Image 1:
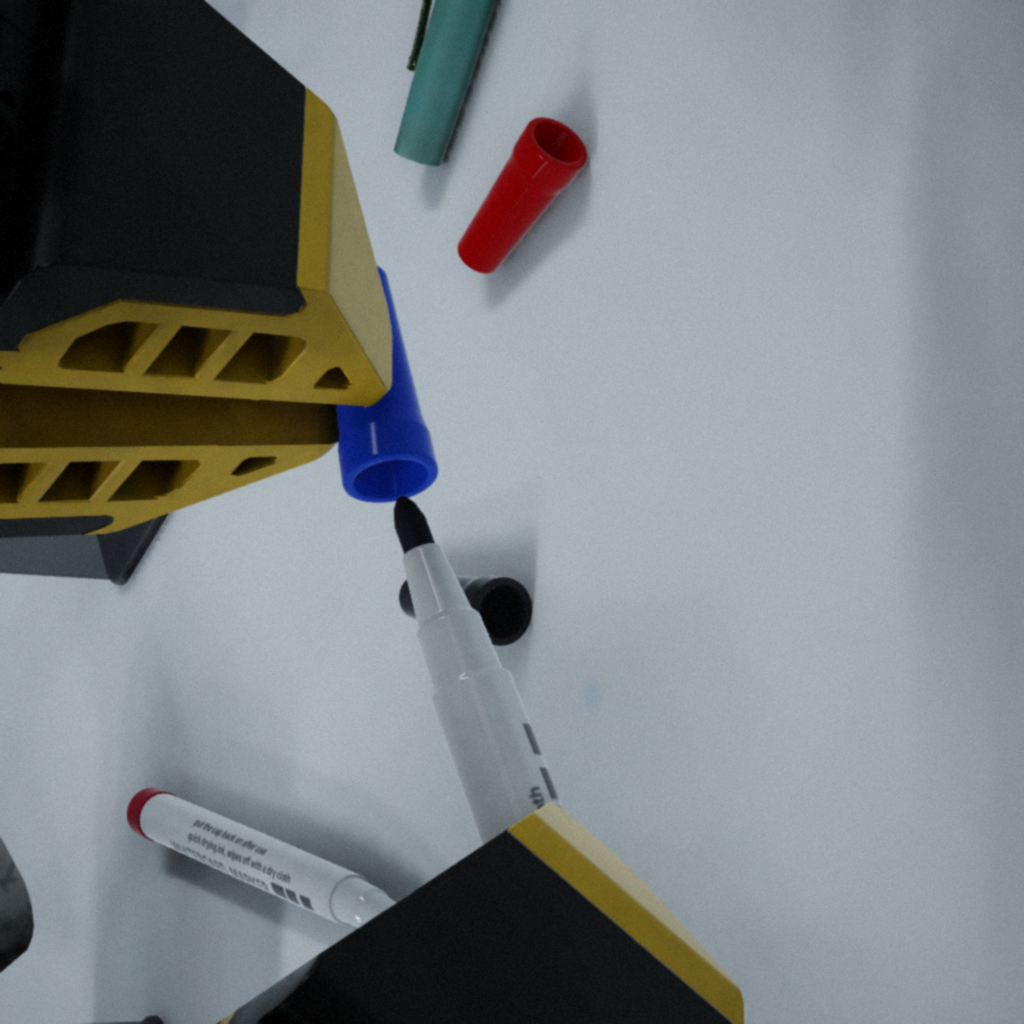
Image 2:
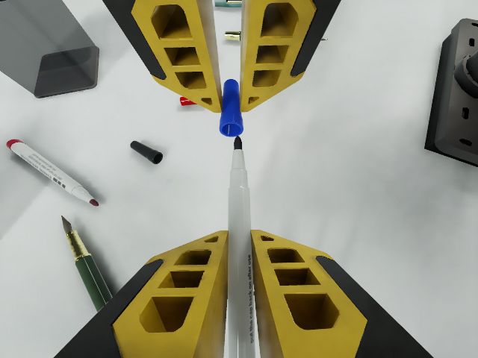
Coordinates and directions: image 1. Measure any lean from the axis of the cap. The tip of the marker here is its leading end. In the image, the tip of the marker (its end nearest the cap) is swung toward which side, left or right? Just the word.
left

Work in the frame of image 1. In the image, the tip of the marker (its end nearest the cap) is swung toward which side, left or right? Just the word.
left

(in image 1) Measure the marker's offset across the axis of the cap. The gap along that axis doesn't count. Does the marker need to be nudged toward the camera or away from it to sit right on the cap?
Away from it

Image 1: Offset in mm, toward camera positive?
3.8 mm

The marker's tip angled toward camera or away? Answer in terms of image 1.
toward

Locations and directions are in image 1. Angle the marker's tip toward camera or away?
away

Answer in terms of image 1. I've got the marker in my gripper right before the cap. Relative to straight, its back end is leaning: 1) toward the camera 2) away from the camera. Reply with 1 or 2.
2

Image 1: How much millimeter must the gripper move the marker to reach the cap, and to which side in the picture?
0.9 mm to the left

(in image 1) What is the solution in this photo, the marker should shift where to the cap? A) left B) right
A
